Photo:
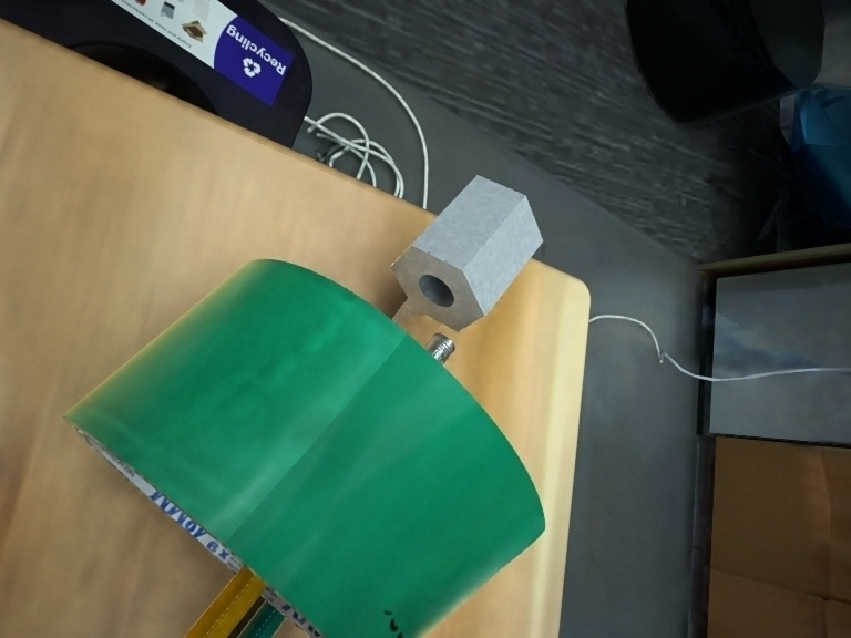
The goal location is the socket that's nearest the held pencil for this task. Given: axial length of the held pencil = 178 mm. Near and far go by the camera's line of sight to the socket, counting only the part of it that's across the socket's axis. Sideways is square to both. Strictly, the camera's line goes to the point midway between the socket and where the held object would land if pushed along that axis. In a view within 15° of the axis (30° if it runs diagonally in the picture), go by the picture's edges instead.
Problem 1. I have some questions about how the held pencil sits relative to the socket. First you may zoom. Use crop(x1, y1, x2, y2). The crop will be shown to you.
crop(380, 250, 520, 390)
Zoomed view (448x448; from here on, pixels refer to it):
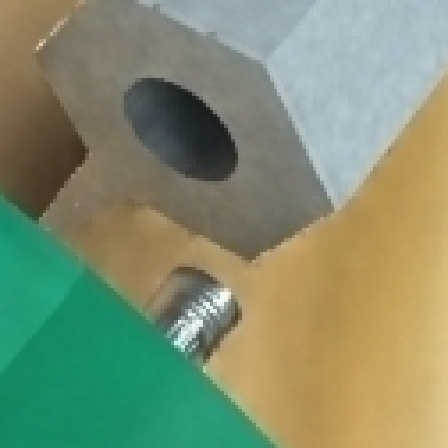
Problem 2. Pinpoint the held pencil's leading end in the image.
(205, 297)
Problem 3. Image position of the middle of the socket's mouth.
(179, 130)
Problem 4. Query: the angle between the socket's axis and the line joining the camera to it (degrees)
58
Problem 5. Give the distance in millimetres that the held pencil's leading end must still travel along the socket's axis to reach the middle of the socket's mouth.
8 mm
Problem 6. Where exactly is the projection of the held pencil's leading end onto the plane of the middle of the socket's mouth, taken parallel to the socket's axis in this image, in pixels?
(249, 241)
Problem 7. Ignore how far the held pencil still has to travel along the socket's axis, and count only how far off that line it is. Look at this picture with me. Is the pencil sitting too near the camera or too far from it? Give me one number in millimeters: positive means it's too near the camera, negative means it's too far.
-7 mm
